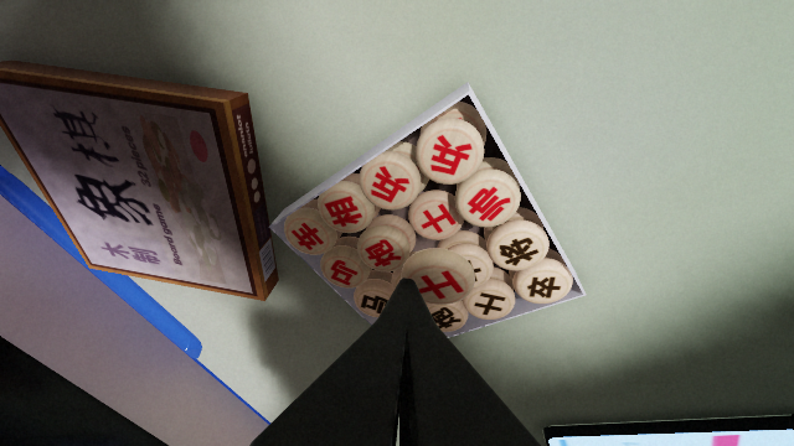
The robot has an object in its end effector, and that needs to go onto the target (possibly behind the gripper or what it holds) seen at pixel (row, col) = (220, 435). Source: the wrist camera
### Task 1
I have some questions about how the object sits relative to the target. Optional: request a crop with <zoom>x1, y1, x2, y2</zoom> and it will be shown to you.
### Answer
<zoom>340, 120, 530, 310</zoom>
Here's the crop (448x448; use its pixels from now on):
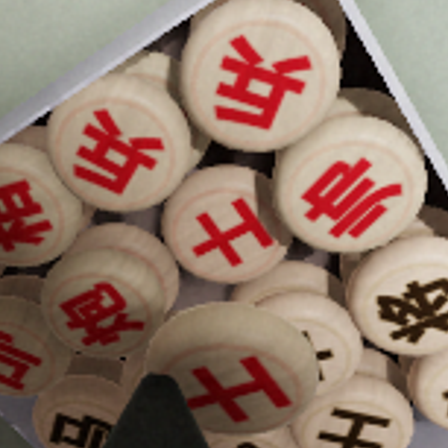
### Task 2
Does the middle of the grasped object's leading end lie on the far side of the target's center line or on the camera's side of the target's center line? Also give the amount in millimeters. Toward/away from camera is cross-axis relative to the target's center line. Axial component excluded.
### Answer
camera's side, 0.9 mm
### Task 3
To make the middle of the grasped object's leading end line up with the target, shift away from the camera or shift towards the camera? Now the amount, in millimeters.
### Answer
away, 0.9 mm
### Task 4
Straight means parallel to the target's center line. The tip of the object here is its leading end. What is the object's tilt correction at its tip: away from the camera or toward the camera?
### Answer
The tip needs 8° away from the camera.
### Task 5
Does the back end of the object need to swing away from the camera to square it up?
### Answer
No
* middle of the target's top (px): (225, 236)
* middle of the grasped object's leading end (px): (231, 352)
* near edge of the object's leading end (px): (236, 296)
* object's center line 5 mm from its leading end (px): (230, 376)
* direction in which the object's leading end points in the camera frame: [0.14, -0.66, 0.74]
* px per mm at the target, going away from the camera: 4.2
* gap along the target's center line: 35.1 mm
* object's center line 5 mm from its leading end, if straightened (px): (230, 373)
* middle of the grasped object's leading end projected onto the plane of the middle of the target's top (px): (238, 233)
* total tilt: 8 degrees
